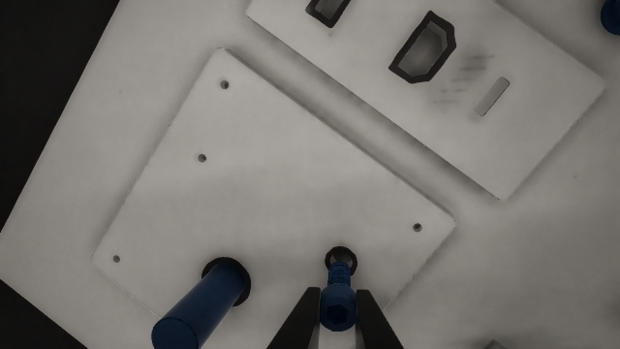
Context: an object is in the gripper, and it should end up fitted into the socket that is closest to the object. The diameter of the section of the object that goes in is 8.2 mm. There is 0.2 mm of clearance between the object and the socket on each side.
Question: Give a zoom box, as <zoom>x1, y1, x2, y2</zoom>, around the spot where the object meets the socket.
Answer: <zoom>280, 240, 380, 340</zoom>
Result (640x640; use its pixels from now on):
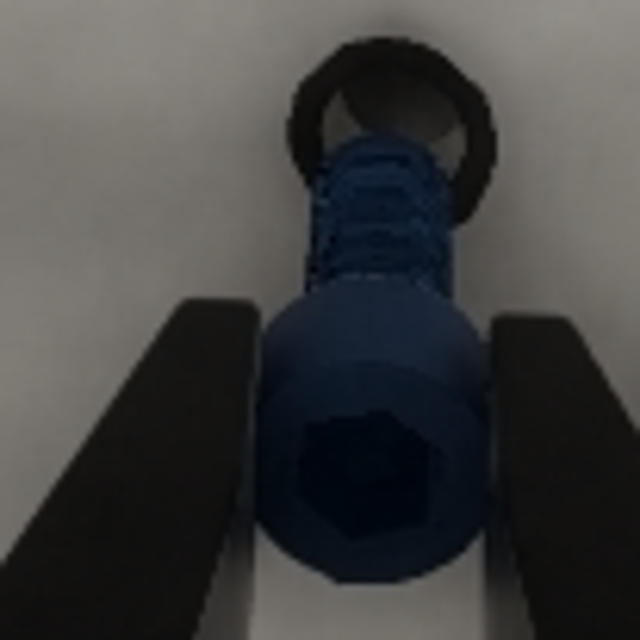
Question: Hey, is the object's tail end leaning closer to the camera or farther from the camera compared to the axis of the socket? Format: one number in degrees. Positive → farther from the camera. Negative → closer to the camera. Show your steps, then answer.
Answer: Leading end at (381, 189)
20 mm back along its center line: (371, 378)
If it were straight, that would be at (344, 344)
The difference has a component of 26.6 px farther from the camera
At about 17.73 px/mm, that's 26.6 / 17.73 = 1.5 mm
Its tail end leans asin(1.5 / 20) = 4° that way, so its leading end points closer to the camera
Answer: +4
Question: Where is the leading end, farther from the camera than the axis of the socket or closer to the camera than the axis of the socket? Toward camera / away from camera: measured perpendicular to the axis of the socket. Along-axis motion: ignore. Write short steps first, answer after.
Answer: Leading end at (381, 189), socket at (392, 140)
Gap along the axis ≈ 2.6 mm
Pushed straight in, it lands at (385, 172)
Its miss has a component of 32.6 px farther from the camera
Scale that way ≈ 15.44 px/mm
Offset = 32.6 / 15.44 = 2.1 mm
Answer: farther
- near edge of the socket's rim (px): (408, 73)
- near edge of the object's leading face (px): (396, 128)
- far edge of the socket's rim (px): (375, 206)
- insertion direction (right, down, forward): [0.17, -0.16, 0.97]
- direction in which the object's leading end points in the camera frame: [0.10, -0.25, 0.96]
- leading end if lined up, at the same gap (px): (387, 157)
